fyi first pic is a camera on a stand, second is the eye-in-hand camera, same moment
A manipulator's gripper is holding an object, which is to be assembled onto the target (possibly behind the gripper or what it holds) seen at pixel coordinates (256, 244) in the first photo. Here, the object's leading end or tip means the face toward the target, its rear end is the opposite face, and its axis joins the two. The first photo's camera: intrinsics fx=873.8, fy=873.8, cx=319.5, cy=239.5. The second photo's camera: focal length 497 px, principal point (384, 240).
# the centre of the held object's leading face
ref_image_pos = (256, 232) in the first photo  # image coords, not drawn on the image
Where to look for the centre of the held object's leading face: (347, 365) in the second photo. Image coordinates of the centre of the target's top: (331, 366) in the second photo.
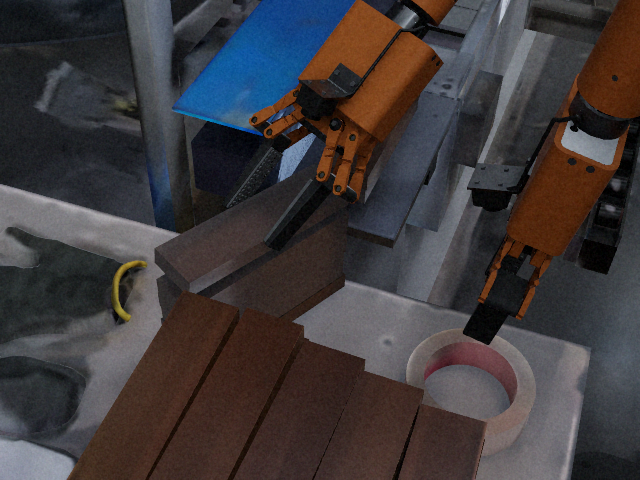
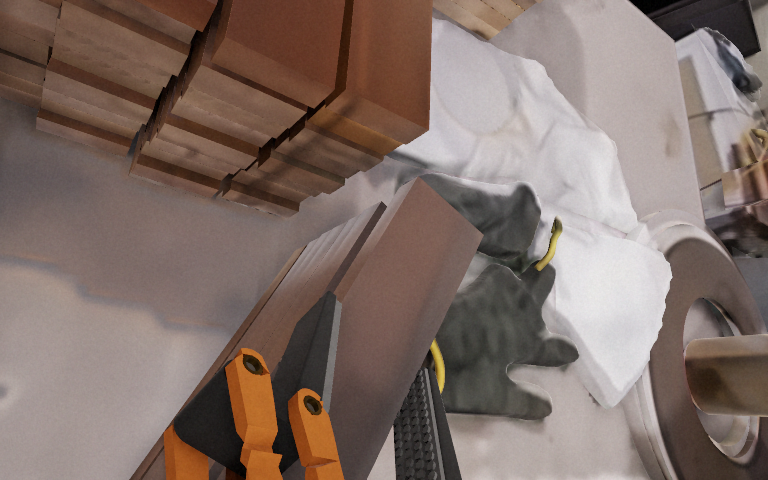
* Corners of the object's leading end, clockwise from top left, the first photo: (154, 262), (313, 176), (347, 205), (189, 297)
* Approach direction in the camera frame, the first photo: [-0.03, 0.70, 0.72]
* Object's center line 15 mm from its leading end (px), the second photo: (364, 364)
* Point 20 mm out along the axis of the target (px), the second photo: (355, 365)
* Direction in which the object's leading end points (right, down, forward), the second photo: [-0.49, 0.23, 0.84]
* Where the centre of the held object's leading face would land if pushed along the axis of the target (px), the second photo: (331, 366)
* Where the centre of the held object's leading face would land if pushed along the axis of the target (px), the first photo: (256, 244)
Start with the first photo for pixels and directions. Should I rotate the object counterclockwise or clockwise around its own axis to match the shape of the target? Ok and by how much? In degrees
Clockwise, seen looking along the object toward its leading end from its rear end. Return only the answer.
Clockwise, 1°
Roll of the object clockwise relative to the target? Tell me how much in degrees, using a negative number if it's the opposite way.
-1
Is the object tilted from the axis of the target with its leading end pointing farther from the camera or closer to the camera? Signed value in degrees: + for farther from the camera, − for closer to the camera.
+1
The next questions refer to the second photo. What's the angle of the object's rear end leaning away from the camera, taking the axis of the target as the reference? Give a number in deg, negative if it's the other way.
-6
